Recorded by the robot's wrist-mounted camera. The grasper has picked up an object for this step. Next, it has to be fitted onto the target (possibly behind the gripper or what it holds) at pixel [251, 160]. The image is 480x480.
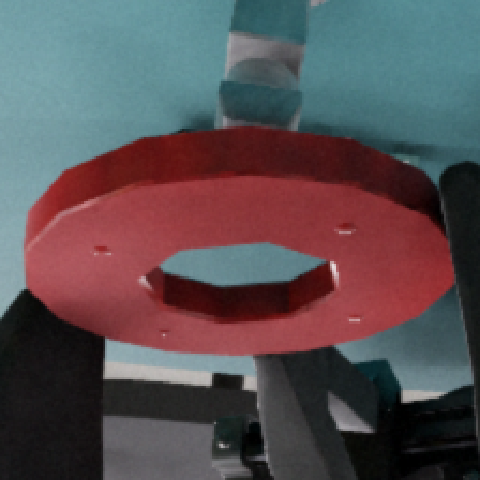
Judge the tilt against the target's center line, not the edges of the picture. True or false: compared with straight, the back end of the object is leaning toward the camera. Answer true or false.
false
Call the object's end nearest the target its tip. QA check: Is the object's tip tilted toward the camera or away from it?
The tip is tilted 8° toward the camera.
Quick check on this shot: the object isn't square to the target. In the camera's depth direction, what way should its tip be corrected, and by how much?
Away from the camera, 8°
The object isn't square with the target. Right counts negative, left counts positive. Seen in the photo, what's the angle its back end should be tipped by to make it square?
7°
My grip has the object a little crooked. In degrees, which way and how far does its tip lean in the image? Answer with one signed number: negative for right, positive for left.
7°
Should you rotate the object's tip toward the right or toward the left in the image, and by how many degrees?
Toward the right, 7°
